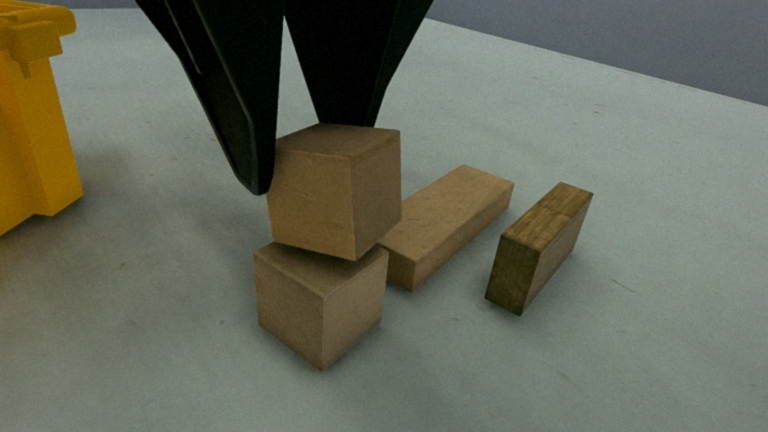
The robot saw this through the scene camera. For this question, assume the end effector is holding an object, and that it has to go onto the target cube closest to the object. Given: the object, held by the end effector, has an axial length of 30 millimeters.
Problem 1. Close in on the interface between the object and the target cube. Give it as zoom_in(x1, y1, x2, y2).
zoom_in(220, 60, 520, 360)
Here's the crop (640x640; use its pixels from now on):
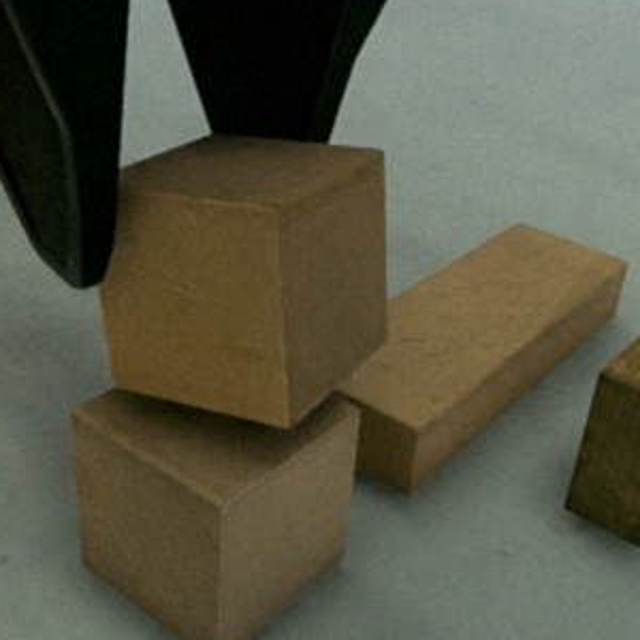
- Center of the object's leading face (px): (255, 365)
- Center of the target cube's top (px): (219, 407)
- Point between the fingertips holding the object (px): (152, 200)
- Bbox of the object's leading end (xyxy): [109, 312, 390, 432]
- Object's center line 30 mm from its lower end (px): (239, 164)
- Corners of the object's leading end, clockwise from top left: (109, 388), (227, 312), (390, 342), (291, 432)
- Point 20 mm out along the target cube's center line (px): (221, 285)
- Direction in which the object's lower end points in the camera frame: [0.03, 0.91, 0.41]
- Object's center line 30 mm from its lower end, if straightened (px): (263, 174)
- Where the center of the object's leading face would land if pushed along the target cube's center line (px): (254, 386)
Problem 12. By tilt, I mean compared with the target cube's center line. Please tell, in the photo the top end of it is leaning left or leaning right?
left
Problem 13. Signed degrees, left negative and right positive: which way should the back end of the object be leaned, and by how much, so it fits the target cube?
+6°
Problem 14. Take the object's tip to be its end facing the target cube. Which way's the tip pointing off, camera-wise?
Toward the camera.
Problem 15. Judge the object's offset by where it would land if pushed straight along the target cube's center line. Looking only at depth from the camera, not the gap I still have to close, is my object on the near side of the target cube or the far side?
It's on the far side.
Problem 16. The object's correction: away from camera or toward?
Toward the camera.
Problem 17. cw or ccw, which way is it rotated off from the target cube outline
ccw
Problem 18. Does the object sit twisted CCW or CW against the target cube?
It sits twisted 10° CCW.
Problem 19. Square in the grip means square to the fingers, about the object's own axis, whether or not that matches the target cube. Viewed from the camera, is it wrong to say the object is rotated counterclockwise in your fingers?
No
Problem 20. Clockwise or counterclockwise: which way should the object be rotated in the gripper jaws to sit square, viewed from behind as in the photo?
Clockwise
